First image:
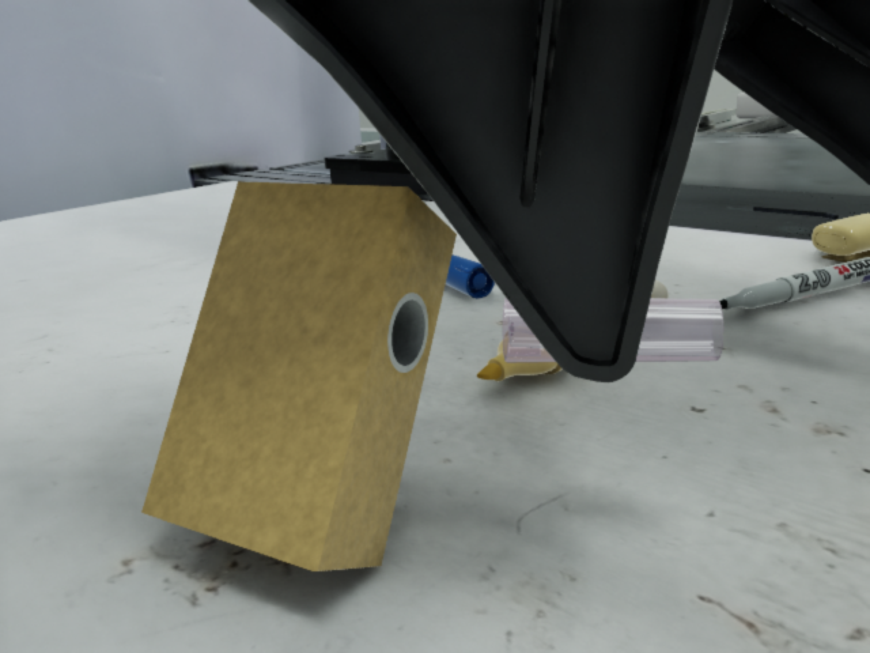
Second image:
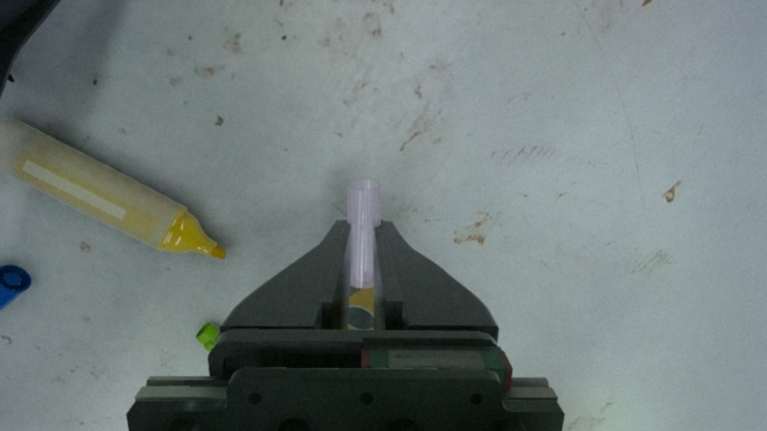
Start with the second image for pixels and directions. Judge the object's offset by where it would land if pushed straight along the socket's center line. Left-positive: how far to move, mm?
-4.2 mm

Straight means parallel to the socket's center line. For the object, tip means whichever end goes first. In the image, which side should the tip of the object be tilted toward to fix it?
Left

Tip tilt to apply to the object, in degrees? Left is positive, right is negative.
+17°

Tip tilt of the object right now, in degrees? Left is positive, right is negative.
-17°

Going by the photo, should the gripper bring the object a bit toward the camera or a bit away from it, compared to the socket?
A bit away from the camera, 2.6 mm.

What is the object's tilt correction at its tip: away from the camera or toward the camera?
The tip needs 5° toward the camera.

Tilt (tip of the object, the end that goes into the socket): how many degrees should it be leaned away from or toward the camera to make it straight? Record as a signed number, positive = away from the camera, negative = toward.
-5°

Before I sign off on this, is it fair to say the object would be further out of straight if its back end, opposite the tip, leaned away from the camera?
No
